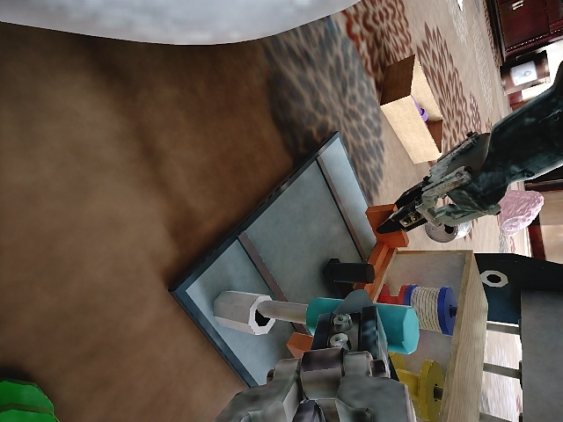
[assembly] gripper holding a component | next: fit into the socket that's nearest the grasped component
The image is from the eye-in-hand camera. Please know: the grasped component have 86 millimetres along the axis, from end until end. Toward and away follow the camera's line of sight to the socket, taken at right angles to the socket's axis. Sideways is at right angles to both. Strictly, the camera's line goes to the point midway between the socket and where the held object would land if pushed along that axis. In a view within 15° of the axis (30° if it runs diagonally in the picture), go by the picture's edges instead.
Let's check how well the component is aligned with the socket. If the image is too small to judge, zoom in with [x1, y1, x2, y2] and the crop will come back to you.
[200, 280, 300, 380]
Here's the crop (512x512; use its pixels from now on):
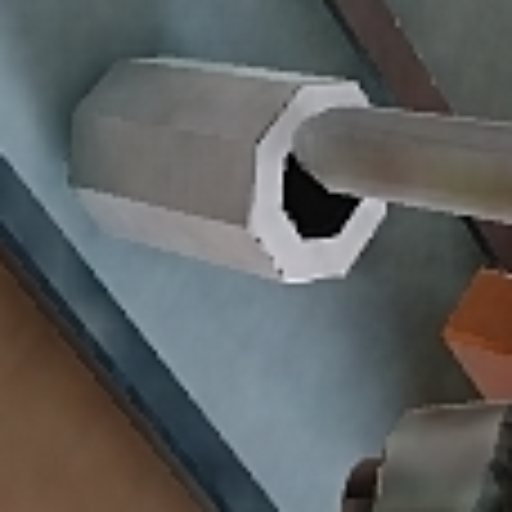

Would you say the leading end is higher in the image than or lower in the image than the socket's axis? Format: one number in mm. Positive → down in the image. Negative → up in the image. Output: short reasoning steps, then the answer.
Leading end at (307, 142), socket at (324, 179)
Gap along the axis ≈ 2.7 mm
Pushed straight in, it lands at (292, 139)
Its miss has a component of 33.4 px up in the image
Scale that way ≈ 9.1 px/mm
Offset = 33.4 / 9.1 = 3.7 mm
Answer: -3.7

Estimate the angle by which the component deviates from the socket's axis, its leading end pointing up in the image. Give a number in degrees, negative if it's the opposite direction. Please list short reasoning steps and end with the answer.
Leading end at (307, 142)
20 mm back along its center line: (437, 161)
If it were straight, that would be at (436, 165)
The difference has a component of 3.8 px up in the image
At about 10.03 px/mm, that's 3.8 / 10.03 = 0.4 mm
Its rear end leans asin(0.4 / 20) = 1° that way, so its leading end points down in the image
Answer: -1

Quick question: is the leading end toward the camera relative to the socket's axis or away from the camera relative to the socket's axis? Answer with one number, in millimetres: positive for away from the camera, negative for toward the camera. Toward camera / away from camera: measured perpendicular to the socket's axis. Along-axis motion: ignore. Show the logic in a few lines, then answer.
Leading end at (307, 142), socket at (324, 179)
Gap along the axis ≈ 2.7 mm
Pushed straight in, it lands at (292, 139)
Its miss has a component of 39.3 px toward the camera
Scale that way ≈ 6.21 px/mm
Offset = 39.3 / 6.21 = 6.3 mm
Answer: -6.3
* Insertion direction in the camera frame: [-0.73, 0.10, 0.68]
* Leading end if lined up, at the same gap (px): (340, 182)
